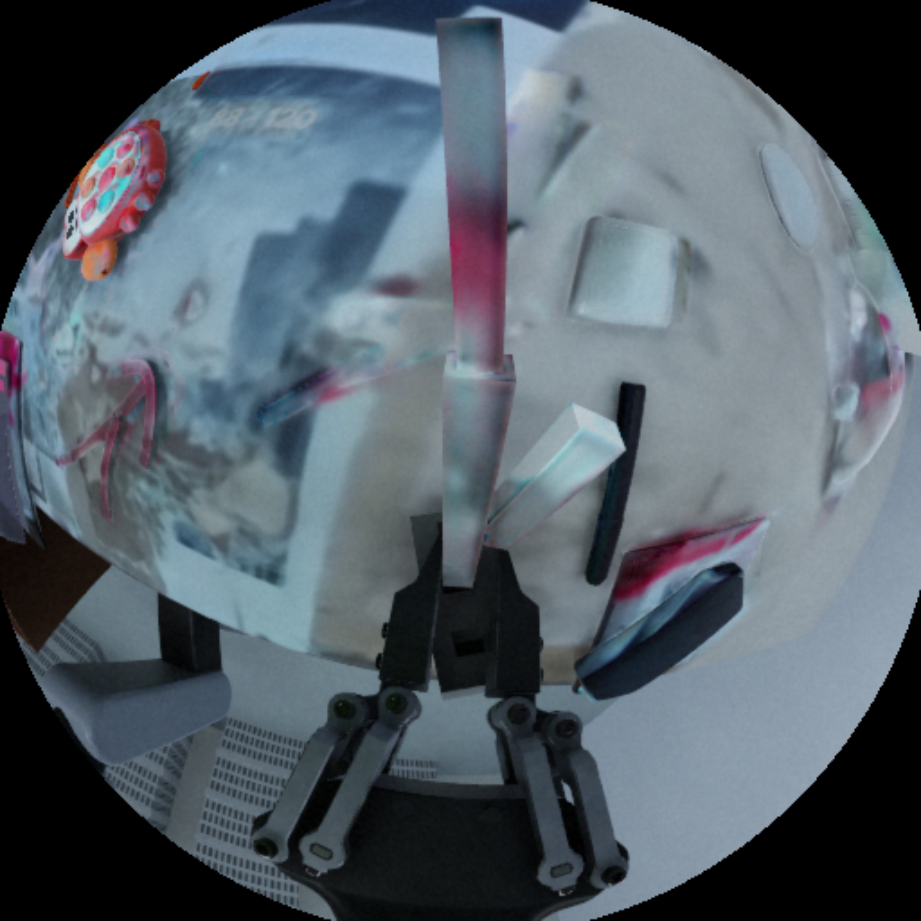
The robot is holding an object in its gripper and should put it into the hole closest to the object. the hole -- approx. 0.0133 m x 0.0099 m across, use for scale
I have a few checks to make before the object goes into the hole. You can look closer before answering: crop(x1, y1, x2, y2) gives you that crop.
crop(350, 470, 530, 650)
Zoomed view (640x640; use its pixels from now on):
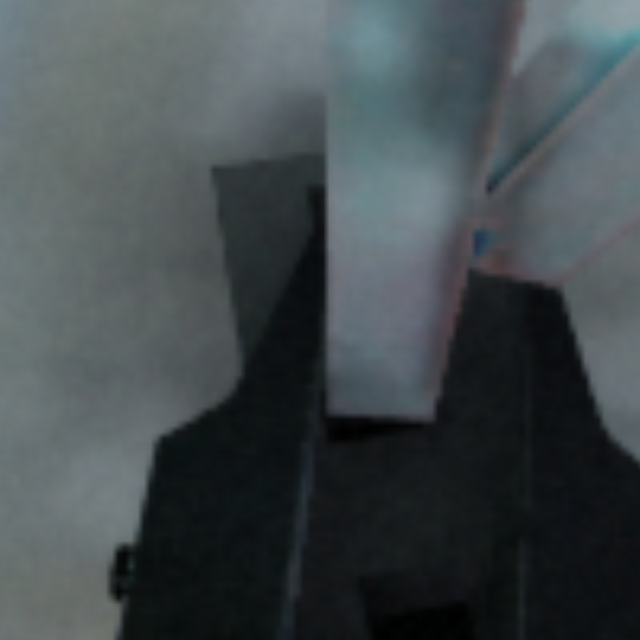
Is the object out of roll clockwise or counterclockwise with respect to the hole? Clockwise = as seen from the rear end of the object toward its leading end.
clockwise
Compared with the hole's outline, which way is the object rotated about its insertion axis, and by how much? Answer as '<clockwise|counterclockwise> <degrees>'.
clockwise 14
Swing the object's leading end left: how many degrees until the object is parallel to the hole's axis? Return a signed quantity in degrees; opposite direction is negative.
0
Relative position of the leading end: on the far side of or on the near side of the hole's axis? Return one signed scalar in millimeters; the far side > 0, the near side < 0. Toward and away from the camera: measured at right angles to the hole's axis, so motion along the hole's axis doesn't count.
1
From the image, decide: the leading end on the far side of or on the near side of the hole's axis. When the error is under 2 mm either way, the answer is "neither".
neither
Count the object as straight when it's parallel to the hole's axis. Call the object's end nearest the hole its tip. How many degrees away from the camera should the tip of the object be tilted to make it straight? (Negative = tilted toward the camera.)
-5°
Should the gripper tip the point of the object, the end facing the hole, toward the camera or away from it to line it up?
Toward the camera
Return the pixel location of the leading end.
(382, 383)
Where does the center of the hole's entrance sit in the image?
(380, 393)
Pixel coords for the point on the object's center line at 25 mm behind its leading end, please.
(387, 287)
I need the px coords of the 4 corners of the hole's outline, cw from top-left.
(312, 364), (430, 344), (450, 423), (328, 444)
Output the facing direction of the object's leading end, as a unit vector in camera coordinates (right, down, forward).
[-0.02, 0.65, 0.76]
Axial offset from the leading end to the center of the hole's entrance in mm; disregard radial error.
2 mm
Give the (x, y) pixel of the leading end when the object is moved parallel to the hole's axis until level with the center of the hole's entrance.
(382, 389)
